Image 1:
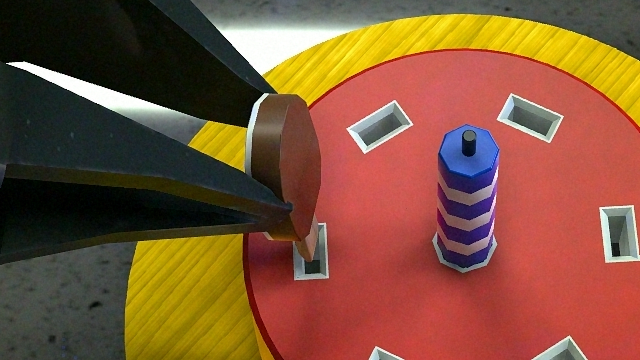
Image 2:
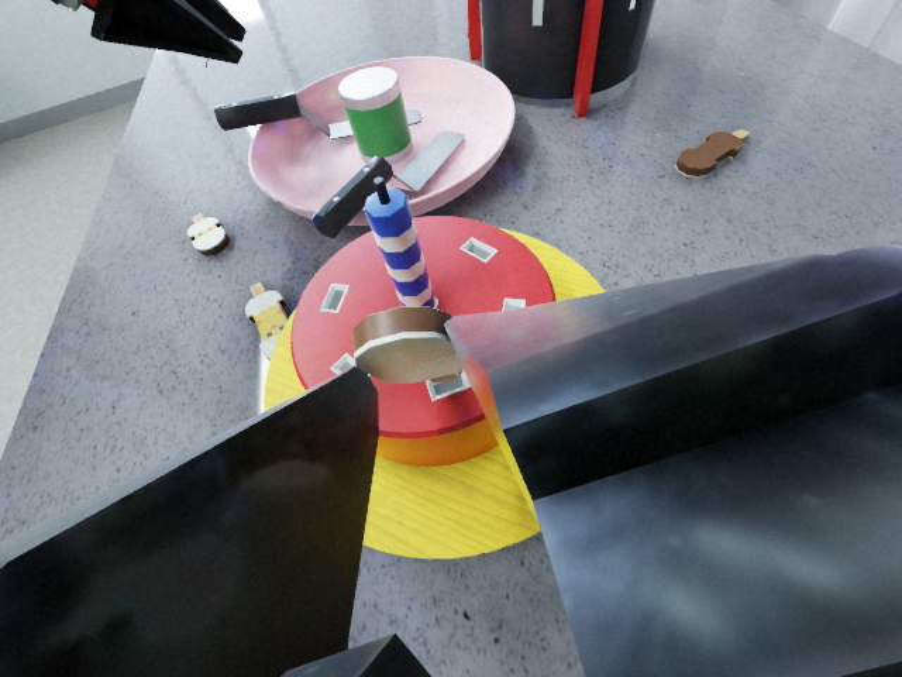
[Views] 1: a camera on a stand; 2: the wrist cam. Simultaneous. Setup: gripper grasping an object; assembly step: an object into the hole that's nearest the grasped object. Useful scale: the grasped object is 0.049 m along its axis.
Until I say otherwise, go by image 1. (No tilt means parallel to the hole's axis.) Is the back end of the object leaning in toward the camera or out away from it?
away
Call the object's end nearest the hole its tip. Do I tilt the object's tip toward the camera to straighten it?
No.
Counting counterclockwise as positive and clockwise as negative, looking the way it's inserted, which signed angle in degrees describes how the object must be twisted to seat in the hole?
12°
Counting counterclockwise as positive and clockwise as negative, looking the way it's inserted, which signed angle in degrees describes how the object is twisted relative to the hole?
-12°
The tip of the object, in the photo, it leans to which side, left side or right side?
right
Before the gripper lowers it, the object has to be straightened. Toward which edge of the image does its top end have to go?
Right
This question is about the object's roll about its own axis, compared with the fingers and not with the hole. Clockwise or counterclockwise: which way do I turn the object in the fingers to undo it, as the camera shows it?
counterclockwise
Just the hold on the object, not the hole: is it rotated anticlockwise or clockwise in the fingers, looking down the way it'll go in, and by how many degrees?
Clockwise, 10°
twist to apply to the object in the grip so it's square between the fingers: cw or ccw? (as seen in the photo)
ccw
